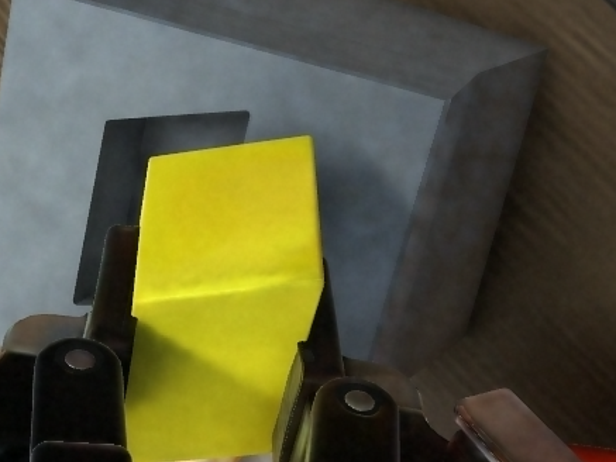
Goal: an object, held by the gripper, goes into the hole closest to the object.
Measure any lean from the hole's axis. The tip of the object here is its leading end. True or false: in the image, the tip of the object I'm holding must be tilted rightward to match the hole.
True

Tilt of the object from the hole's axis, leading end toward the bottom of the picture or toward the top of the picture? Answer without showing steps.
up

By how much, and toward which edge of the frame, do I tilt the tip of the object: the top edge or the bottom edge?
24° toward the bottom edge

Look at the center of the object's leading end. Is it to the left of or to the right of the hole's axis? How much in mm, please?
17.0 mm right

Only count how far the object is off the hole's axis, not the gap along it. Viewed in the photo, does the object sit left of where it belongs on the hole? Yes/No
No
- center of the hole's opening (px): [156, 213]
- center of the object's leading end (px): [212, 233]
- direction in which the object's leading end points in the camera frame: [0.07, -0.67, 0.74]
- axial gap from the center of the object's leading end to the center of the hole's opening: 14.8 mm
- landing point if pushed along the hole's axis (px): [237, 215]
